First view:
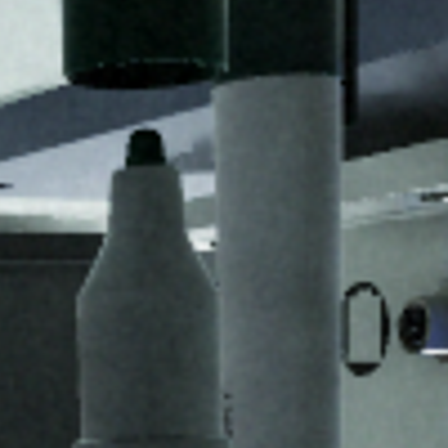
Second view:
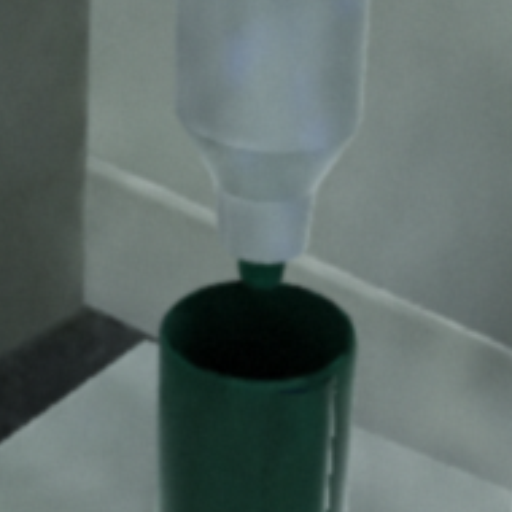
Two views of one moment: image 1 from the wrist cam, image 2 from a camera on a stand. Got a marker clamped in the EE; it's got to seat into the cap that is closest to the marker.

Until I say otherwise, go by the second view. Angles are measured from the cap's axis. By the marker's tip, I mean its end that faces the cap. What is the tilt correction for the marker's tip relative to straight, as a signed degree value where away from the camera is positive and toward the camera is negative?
+4°
